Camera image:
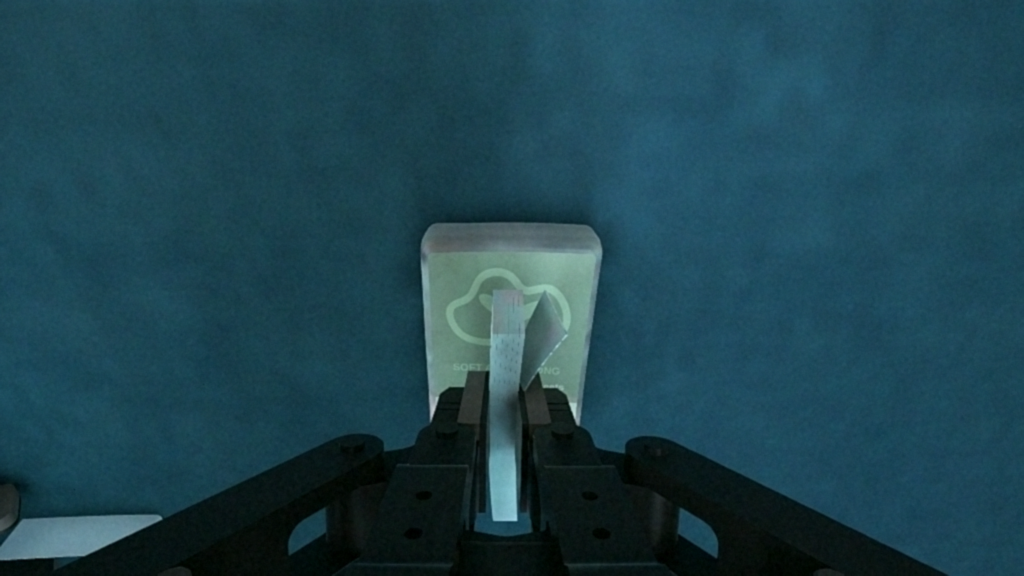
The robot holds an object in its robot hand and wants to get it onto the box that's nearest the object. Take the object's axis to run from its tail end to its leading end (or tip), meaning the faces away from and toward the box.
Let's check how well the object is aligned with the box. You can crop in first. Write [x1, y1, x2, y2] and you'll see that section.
[280, 160, 670, 550]
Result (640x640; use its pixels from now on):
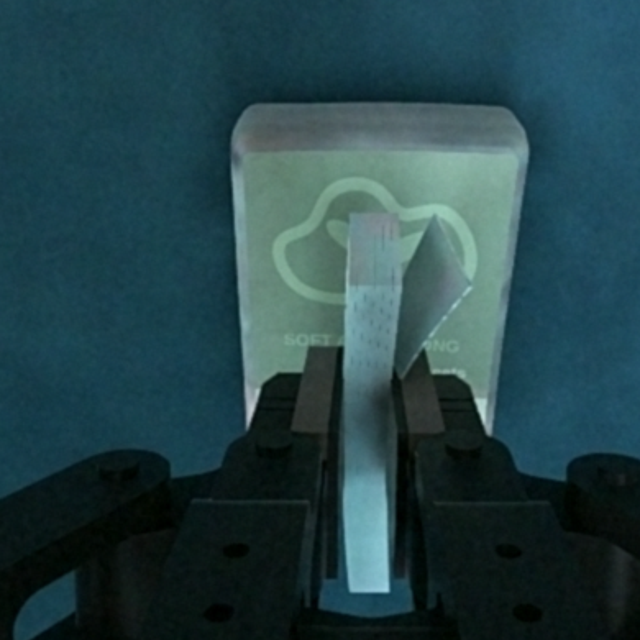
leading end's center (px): (377, 379)
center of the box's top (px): (375, 319)
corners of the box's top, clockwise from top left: (239, 148), (519, 152), (485, 457), (256, 456)
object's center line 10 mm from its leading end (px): (378, 420)
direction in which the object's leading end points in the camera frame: [-0.02, -0.56, 0.83]
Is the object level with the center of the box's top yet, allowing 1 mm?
no
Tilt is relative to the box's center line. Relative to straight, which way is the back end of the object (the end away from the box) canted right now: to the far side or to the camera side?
Far side
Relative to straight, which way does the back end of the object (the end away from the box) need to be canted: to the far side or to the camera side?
Camera side
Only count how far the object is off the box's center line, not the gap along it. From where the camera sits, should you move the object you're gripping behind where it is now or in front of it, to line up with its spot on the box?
In front
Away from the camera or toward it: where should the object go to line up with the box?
Toward it
